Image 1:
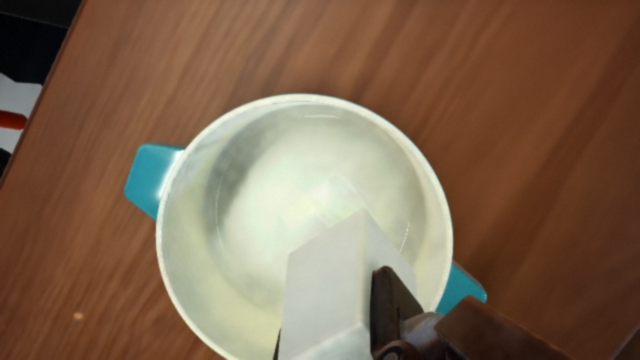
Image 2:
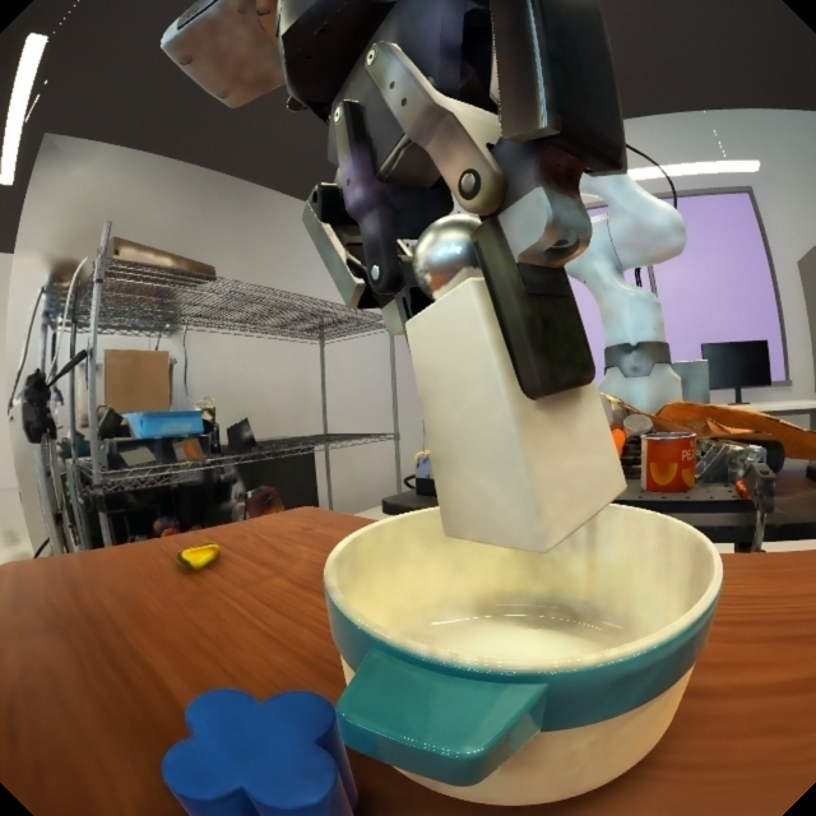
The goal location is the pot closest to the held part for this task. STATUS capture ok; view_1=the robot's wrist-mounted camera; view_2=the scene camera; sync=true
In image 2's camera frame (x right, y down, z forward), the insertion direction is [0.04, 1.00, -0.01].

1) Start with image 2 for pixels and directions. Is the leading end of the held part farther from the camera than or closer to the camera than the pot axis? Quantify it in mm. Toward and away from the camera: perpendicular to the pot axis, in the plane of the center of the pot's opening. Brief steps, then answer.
Image 2: leading end at [536, 516], pot at [523, 544]
Image 1: leading end at [352, 264], pot at [300, 246]
Let g be the gap along the axis, d the offset away from image 2's camera, and s the offset to the right in image 2
s ≈ 3.6 mm
In image 2 it looks 7.3 mm out along the axis: 0.94 g + 0.35 d - 0.01 s = 7.3
In image 1 it looks 20.8 mm across the axis (right is positive): -0.99 d - 0.17 s = 20.8
Solving: g = 15.9 mm, d = -21.6 mm
Final answer: 21.6 mm closer
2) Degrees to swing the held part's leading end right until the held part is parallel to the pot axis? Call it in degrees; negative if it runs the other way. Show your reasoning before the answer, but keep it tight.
Leading end at [536, 516]
50 mm back along its center line: [484, 324]
If it were straight, that would be at [529, 318]
The difference has a component of 44.7 px left
At about 3.97 px/mm, that's 44.7 / 3.97 = 11.3 mm
Its tail end leans asin(11.3 / 50) = 13° that way, so its leading end points right
Final answer: -13
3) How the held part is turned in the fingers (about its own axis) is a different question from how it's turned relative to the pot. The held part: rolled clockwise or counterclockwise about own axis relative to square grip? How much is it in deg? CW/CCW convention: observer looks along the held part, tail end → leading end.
1° clockwise
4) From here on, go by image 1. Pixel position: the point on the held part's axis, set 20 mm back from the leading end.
[351, 296]
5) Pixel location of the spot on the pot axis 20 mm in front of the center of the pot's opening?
[293, 263]
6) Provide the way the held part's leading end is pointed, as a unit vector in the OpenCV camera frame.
[0.07, -0.39, 0.92]
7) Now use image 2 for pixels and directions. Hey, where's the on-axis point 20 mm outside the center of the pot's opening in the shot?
[524, 483]
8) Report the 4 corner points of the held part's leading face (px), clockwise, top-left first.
[442, 537], [531, 490], [629, 489], [544, 557]
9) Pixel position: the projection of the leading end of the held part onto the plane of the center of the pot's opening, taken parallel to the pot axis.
[534, 572]
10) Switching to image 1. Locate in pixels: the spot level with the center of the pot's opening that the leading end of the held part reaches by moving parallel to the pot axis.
[353, 250]
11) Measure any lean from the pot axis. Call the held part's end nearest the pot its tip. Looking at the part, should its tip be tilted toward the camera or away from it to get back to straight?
away
